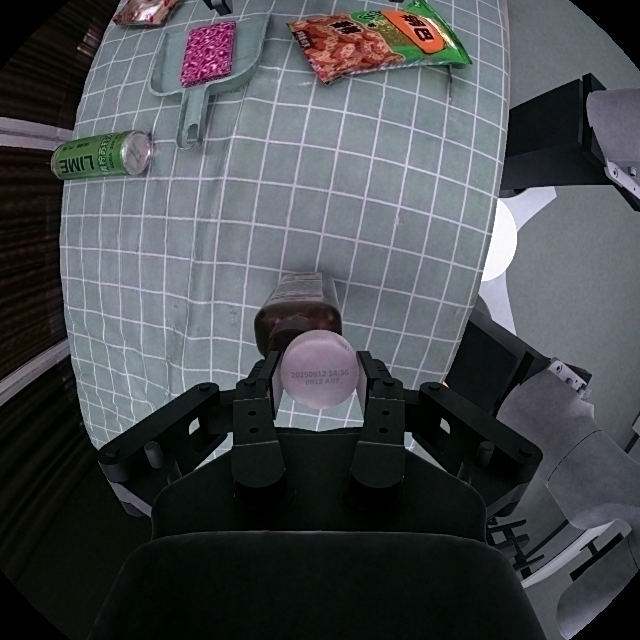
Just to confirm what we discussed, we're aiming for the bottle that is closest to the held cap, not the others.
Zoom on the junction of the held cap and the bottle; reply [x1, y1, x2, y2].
[260, 260, 480, 480]
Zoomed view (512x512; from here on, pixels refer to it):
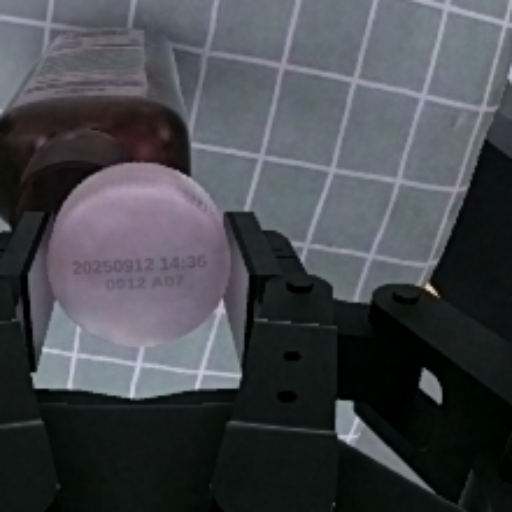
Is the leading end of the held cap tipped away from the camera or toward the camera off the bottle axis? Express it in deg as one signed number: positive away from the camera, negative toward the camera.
+6
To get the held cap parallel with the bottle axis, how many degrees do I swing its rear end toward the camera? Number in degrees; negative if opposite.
-6
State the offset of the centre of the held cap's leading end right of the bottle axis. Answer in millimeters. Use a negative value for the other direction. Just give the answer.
+16
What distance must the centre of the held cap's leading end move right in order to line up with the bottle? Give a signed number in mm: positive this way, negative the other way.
-16
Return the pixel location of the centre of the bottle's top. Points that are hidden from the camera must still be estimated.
(76, 223)
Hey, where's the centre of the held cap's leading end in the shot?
(138, 244)
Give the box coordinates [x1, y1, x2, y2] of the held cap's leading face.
[53, 161, 224, 319]
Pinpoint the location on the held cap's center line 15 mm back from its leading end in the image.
(138, 270)
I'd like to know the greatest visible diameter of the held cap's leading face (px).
172 px
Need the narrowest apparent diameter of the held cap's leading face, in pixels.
157 px
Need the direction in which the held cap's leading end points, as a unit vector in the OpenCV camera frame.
[0.00, -0.24, 0.97]
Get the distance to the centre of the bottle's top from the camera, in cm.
16.4 cm
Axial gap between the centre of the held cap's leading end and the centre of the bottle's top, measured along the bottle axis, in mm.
7 mm
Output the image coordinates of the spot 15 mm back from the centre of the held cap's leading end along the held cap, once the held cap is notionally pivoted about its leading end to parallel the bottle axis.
(138, 277)
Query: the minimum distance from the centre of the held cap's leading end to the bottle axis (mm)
16 mm
